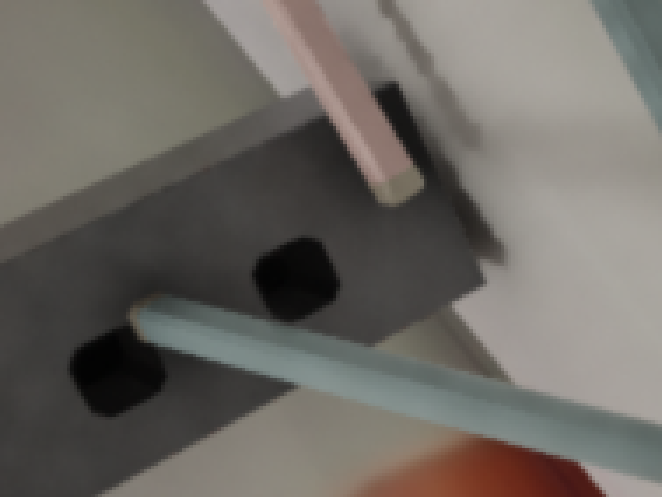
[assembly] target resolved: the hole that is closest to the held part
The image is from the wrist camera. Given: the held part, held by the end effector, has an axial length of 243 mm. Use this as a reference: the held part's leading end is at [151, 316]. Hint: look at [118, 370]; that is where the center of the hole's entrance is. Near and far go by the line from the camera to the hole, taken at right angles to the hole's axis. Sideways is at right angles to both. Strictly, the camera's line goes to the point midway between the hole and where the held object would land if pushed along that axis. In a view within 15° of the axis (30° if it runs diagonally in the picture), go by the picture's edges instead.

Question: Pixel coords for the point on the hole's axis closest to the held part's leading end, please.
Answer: [120, 371]
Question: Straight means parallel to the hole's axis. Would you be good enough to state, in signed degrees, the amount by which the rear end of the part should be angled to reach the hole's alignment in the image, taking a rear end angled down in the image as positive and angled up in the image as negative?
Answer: +3°
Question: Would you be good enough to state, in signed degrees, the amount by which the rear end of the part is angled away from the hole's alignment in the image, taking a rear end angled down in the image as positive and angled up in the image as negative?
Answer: -3°
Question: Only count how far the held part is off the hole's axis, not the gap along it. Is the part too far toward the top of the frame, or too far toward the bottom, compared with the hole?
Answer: Too far toward the top
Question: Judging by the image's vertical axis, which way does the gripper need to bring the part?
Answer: Down
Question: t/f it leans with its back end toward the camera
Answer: false
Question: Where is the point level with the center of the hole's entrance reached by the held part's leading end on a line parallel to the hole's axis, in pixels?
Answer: [150, 315]
